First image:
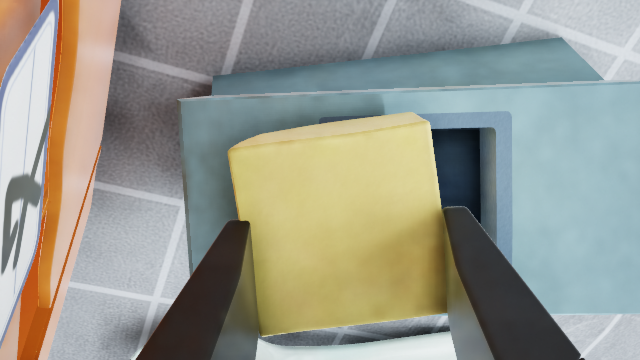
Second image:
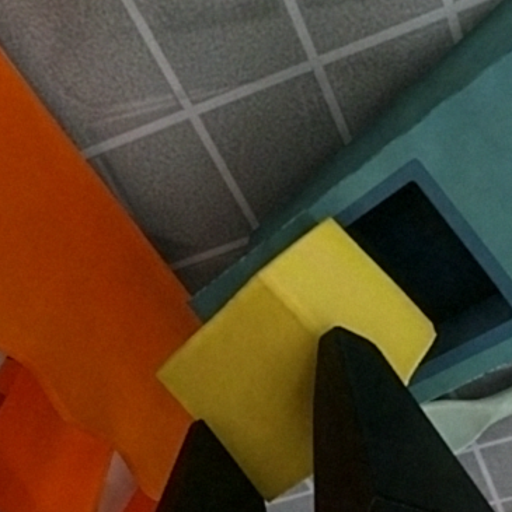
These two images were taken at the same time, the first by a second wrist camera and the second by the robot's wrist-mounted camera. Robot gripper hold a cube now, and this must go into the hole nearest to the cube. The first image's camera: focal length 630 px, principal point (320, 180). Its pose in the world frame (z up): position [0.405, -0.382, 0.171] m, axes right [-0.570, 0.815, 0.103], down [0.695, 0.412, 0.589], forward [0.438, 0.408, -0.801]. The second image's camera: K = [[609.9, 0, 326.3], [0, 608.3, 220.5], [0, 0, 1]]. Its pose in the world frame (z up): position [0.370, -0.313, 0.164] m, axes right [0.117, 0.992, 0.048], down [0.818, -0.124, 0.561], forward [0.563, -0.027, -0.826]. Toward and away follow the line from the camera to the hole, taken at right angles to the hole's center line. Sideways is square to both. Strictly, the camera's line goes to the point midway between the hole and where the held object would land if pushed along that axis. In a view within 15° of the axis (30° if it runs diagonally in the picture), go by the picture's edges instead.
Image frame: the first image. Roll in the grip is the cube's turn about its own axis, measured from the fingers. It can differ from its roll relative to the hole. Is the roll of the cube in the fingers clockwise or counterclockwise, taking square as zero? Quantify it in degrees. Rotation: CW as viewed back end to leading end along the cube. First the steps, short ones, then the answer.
Across its leading end, its midline runs from (269, 207) to (424, 186)
Square in the fingers, that would run from (269, 201) to (424, 192)
So it's rolled about 4° counterclockwise
Answer: Counterclockwise, 4 deg
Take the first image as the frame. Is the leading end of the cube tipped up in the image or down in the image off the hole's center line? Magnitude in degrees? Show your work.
Leading end at (346, 197)
30 mm back along its center line: (342, 230)
If it were straight, that would be at (340, 228)
The difference has a component of 2.4 px down in the image
At about 5.49 px/mm, that's 2.4 / 5.49 = 0.4 mm
Its back end leans asin(0.4 / 30) = 1° that way, so its leading end points up in the image
Answer: Up, 1 deg
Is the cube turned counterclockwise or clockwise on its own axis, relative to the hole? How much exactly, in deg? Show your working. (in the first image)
Across its leading end, its midline runs from (269, 207) to (424, 186)
Matched to the hole, that would run from (268, 199) to (424, 195)
So it's rolled about 6° counterclockwise
Answer: Counterclockwise, 6 deg
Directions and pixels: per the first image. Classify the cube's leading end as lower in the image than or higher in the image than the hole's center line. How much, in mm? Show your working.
Leading end at (346, 197), hole at (416, 207)
Gap along the axis ≈ 4.0 mm
Pushed straight in, it lands at (346, 193)
Its miss has a component of 12.5 px up in the image
Scale that way ≈ 4.27 px/mm
Offset = 12.5 / 4.27 = 2.9 mm
Answer: Higher, 2.9 mm
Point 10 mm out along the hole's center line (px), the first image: (419, 216)
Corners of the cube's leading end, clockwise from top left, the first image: (257, 132), (414, 110), (433, 260), (281, 279)
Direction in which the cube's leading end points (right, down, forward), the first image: [0.06, -0.17, 0.98]
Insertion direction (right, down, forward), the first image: [0.08, -0.16, 0.98]
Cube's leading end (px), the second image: (333, 314)
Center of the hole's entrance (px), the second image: (400, 287)
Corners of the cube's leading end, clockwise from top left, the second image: (239, 300), (330, 213), (440, 329), (335, 404)
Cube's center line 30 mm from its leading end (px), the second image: (275, 387)
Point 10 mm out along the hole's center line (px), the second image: (386, 307)
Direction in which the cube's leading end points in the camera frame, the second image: [0.37, -0.32, 0.87]
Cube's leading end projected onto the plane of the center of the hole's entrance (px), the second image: (339, 306)
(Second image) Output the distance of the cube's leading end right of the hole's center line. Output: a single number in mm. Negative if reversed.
-8.1
